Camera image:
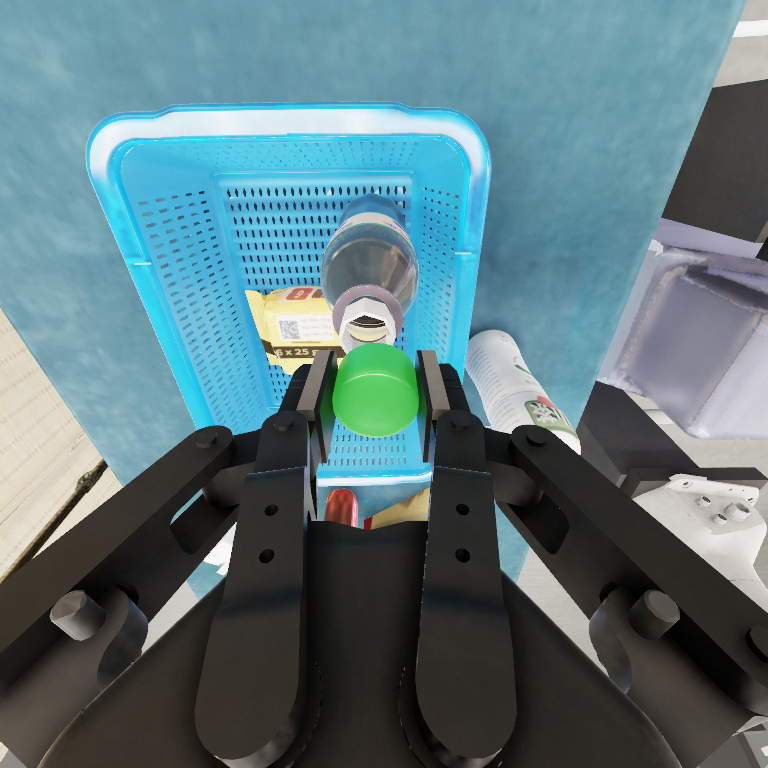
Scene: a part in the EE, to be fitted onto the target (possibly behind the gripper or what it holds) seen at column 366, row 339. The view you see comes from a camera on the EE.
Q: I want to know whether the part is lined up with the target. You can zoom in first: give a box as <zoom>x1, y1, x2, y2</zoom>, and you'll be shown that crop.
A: <zoom>320, 310, 460, 450</zoom>
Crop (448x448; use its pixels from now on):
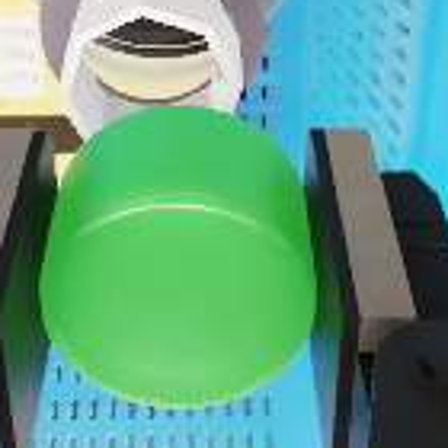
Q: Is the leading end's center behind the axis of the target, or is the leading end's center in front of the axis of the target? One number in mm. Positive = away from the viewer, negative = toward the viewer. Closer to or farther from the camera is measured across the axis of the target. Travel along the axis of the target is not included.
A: 5.2
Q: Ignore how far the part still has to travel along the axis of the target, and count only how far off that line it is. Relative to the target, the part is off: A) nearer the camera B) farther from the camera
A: B
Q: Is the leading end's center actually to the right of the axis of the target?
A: yes
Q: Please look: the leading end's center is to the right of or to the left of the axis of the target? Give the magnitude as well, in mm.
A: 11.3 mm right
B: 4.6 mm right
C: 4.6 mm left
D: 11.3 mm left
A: B
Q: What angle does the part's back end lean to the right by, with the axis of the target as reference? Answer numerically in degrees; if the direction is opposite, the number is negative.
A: -1
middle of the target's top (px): (149, 92)
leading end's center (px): (181, 215)
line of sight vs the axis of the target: 27°
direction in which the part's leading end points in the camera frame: [0.01, -0.57, 0.82]
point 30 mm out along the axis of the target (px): (143, 214)
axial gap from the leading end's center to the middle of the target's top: 22.1 mm
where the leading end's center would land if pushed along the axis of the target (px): (181, 127)
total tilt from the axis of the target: 1°
